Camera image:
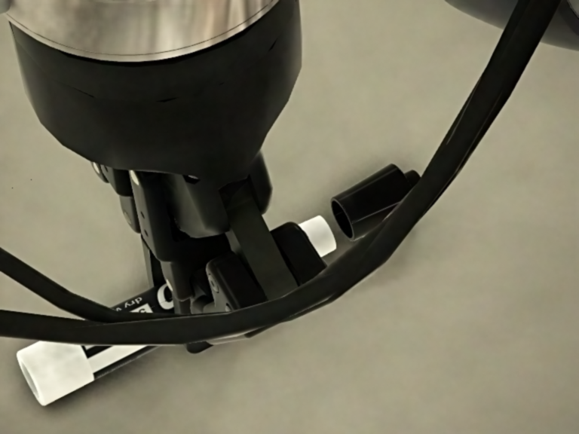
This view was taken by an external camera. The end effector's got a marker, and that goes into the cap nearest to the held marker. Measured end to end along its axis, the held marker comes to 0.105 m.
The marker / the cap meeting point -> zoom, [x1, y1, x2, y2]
[290, 170, 390, 270]
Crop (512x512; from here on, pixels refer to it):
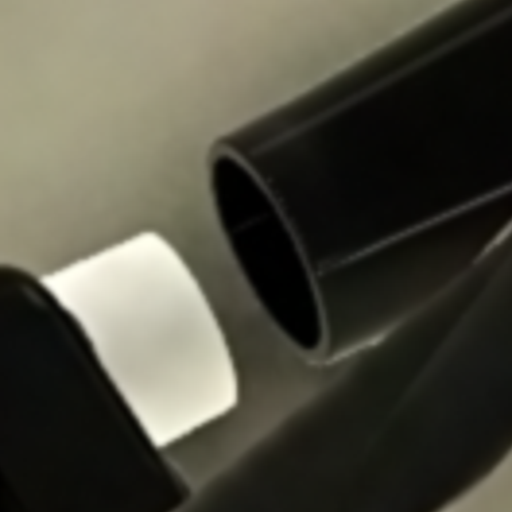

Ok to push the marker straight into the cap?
No. Move the marker 0.2 cm toward the top of the picture and 0.1 cm nearer to the camera. Then push it straight in.

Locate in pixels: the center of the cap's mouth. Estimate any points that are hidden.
(267, 252)

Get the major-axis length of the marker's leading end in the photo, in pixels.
196 px

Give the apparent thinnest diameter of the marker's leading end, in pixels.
51 px

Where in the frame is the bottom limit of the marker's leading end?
(231, 408)

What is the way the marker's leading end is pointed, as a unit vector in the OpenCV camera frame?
[0.87, -0.43, 0.25]

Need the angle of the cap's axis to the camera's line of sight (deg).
74°

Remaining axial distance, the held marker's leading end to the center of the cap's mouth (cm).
0.6 cm

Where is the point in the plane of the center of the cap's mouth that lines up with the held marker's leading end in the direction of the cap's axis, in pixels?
(275, 277)
